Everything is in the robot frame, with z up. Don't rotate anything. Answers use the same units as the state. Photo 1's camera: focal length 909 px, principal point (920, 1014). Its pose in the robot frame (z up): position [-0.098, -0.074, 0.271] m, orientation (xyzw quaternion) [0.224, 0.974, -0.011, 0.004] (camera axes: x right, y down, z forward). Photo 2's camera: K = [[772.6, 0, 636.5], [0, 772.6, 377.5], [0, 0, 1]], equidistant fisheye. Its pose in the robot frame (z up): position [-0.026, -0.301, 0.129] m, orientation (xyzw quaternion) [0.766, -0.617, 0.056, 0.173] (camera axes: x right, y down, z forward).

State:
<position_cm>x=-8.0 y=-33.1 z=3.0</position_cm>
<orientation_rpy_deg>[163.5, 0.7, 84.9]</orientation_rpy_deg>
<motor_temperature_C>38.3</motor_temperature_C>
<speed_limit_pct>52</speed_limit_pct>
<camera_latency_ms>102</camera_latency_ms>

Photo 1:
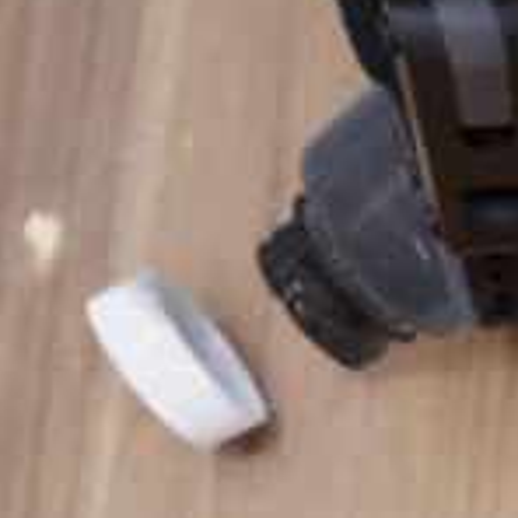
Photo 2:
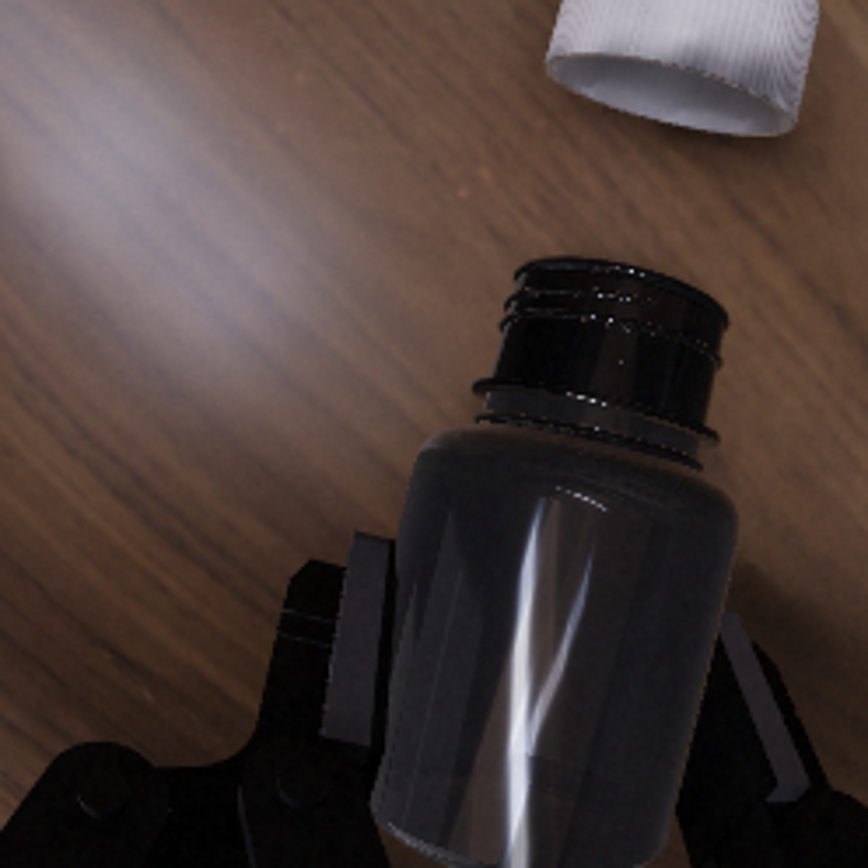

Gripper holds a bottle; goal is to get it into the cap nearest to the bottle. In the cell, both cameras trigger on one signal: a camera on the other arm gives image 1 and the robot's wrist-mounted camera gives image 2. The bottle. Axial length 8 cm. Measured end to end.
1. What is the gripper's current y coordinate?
-33.1

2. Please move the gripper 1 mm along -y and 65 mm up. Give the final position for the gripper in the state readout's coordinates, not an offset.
x=-8.0 y=-33.2 z=9.5
